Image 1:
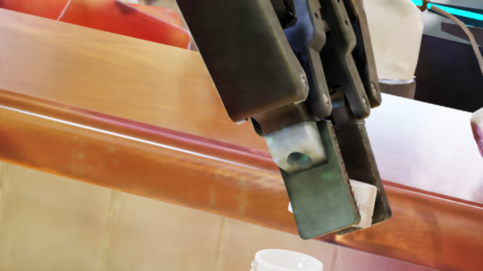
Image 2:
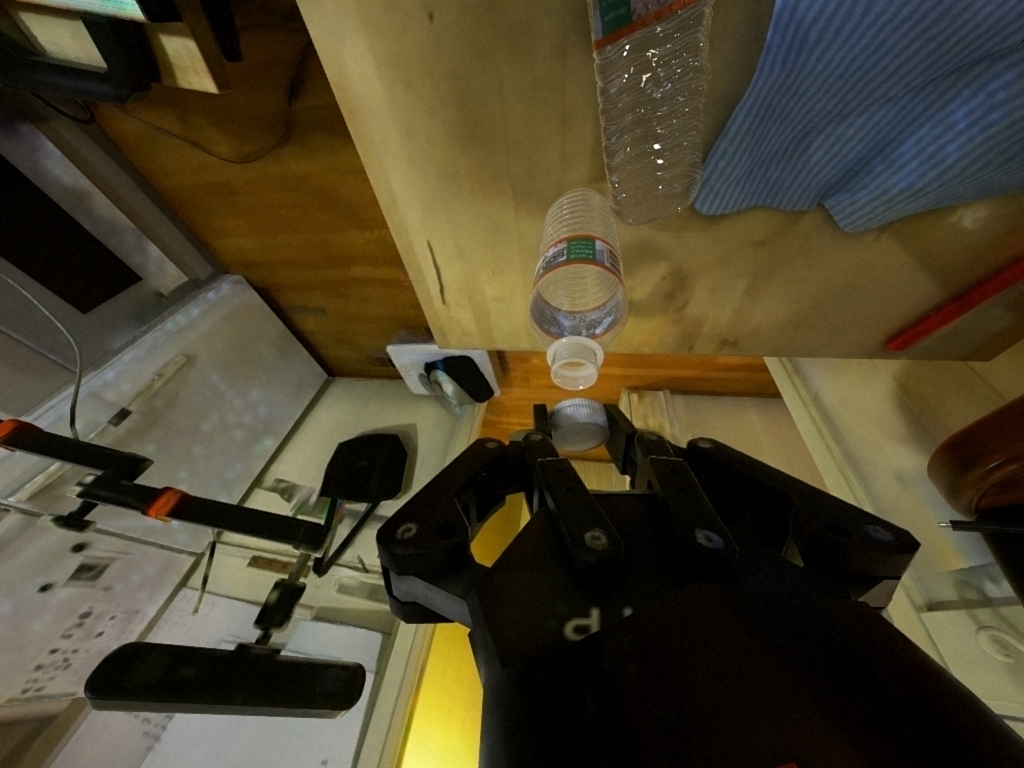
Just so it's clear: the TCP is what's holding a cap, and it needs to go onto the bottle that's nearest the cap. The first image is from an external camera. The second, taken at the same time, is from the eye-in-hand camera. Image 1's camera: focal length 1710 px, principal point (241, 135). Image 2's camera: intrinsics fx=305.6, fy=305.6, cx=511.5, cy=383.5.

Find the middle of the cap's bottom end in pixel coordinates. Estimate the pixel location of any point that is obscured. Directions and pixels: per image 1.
(328, 218)
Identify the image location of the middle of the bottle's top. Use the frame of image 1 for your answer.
(289, 259)
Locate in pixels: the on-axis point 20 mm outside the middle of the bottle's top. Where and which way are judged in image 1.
(299, 207)
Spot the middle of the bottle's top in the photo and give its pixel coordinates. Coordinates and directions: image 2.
(574, 375)
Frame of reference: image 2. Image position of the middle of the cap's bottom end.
(575, 415)
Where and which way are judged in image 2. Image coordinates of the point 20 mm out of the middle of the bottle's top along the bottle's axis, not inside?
(572, 405)
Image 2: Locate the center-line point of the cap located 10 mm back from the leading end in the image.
(578, 430)
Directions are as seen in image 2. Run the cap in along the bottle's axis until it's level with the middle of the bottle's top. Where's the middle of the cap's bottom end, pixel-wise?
(576, 389)
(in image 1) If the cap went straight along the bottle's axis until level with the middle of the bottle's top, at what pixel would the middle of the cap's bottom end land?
(320, 266)
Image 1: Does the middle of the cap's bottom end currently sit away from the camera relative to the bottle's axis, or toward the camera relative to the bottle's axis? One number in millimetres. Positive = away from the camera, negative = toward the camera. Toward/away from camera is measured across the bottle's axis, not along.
-0.7
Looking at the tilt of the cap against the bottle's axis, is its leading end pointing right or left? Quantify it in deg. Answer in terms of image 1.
Left, 1°
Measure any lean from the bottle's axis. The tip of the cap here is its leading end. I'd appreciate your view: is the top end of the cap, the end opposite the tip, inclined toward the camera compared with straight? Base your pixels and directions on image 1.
No
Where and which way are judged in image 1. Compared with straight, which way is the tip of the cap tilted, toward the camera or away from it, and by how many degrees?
Toward the camera, 9°
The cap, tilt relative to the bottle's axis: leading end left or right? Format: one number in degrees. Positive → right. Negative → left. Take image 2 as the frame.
-9
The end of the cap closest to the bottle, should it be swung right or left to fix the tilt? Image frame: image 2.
It should be swung right.
